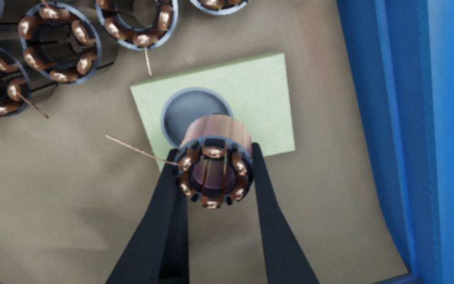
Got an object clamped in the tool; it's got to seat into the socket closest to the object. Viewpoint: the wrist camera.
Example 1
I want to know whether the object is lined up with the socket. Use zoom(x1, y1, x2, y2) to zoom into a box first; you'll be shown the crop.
zoom(160, 50, 330, 220)
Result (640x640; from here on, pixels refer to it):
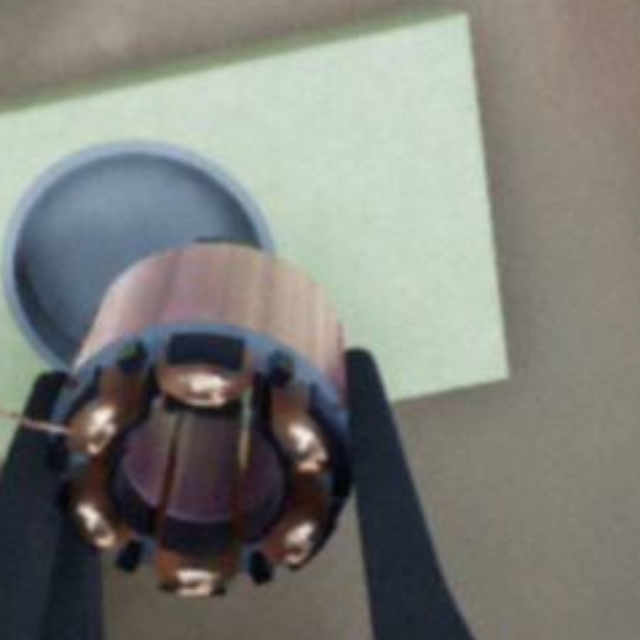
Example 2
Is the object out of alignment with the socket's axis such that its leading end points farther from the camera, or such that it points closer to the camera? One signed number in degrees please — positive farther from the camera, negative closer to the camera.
-5.0
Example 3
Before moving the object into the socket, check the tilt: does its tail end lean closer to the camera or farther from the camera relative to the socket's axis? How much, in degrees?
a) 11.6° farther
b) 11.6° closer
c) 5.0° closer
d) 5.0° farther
d
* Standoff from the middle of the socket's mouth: 15 mm
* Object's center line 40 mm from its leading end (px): (192, 519)
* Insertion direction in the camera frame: [-0.03, -0.41, 0.91]
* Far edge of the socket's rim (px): (130, 387)
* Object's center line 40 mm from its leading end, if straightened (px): (220, 496)
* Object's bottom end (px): (220, 347)
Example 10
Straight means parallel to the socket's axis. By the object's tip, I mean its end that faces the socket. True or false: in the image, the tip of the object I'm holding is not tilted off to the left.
True
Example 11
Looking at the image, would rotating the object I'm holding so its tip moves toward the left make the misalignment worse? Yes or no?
No
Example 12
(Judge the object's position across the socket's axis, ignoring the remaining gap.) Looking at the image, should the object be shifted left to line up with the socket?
Yes
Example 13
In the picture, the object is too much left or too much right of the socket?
Too much right
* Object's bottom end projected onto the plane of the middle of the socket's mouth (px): (220, 310)
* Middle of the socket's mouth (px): (139, 276)
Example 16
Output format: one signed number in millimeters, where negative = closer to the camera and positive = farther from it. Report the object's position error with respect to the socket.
4
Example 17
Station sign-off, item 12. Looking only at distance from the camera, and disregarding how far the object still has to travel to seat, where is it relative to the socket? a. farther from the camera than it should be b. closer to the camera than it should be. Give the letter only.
a
